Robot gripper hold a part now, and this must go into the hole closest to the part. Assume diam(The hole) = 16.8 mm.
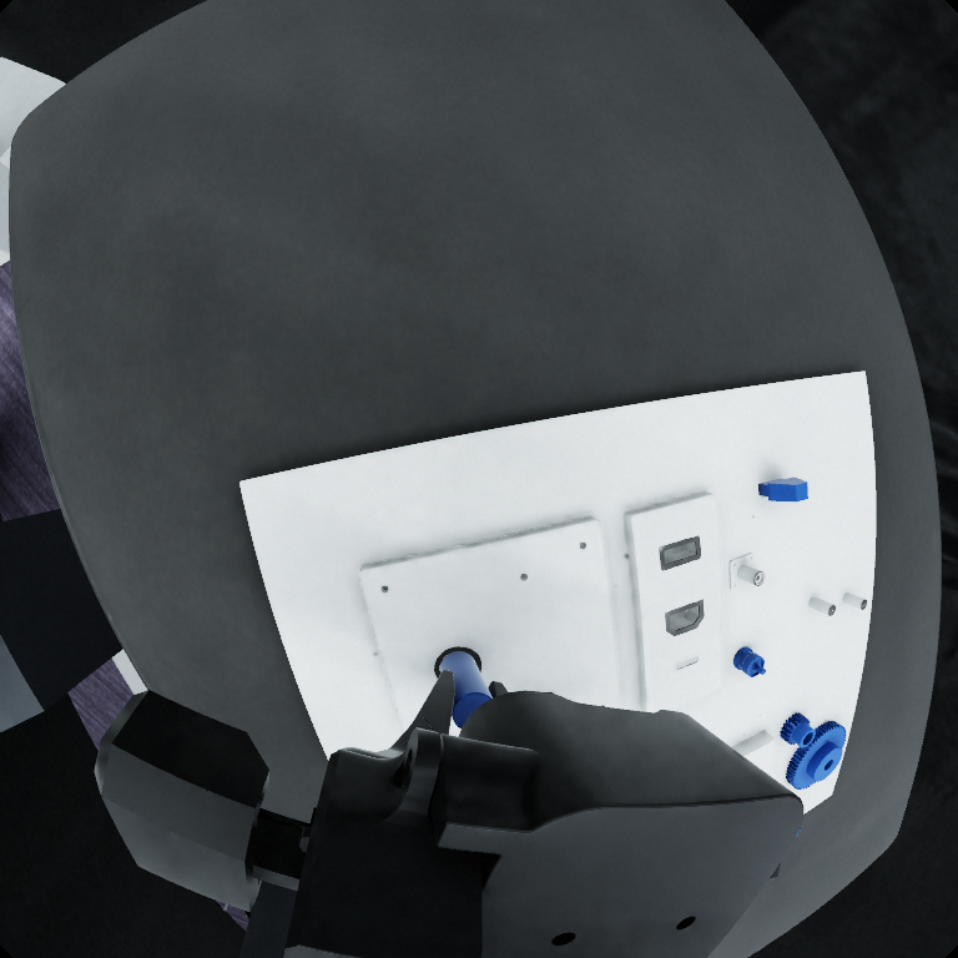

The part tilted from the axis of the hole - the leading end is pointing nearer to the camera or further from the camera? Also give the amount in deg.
Further, 8 deg

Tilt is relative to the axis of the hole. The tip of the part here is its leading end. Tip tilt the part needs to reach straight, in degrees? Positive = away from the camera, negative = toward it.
-8°

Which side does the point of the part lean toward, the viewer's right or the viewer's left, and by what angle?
The viewer's left, 3°

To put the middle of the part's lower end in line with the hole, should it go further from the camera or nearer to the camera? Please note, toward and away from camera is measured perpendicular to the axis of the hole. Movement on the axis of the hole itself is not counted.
Further

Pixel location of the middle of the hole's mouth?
(458, 667)

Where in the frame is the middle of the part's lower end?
(458, 667)

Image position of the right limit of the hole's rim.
(476, 664)

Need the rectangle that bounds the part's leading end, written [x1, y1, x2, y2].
[440, 650, 475, 683]

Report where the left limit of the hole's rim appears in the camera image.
(439, 670)

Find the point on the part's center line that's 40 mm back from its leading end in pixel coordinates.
(470, 701)

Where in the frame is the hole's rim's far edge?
(461, 683)

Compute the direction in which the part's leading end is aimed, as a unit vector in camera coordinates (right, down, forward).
[-0.16, 0.07, 0.98]

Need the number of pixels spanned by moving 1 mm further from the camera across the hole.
1.9

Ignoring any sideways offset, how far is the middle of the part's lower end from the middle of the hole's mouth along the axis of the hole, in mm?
4 mm

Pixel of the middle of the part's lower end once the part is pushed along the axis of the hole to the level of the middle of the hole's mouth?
(457, 663)

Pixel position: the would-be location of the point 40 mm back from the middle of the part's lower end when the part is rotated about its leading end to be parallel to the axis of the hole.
(467, 715)
